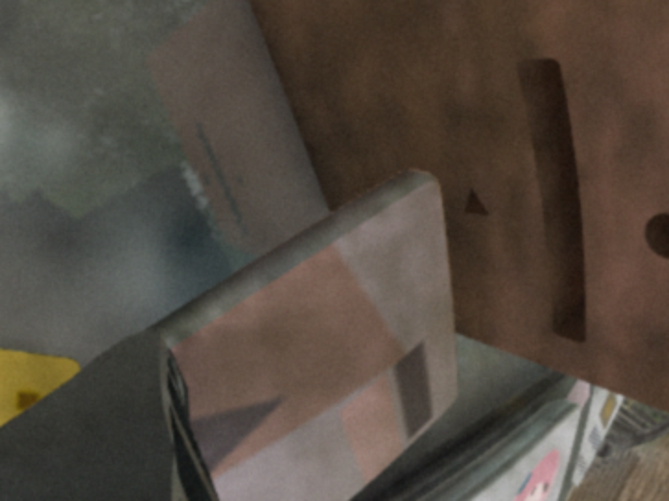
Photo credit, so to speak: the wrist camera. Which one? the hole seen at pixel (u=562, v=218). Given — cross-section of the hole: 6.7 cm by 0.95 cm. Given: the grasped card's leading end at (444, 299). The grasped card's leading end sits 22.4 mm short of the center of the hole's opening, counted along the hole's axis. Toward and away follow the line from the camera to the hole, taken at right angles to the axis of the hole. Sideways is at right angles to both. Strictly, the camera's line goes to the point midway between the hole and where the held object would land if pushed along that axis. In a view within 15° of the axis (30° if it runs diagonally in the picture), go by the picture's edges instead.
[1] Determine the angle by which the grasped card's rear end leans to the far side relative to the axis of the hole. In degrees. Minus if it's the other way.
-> 0
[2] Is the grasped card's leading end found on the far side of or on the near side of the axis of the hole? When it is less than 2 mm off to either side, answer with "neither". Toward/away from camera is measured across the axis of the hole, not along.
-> Far side
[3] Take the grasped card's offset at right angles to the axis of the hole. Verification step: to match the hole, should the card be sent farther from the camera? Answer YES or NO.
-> NO
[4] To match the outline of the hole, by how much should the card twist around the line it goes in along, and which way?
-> Anticlockwise, 8°.
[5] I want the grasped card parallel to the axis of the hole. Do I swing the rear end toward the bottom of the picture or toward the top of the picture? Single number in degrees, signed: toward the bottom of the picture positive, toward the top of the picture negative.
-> 0
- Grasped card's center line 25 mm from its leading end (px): (362, 368)
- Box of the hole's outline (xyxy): [514, 57, 585, 344]
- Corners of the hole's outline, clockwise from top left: (514, 61), (558, 57), (585, 344), (553, 333)
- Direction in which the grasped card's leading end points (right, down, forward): [0.76, -0.51, 0.40]
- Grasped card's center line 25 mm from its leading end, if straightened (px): (362, 369)
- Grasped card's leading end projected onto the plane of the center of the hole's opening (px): (499, 249)
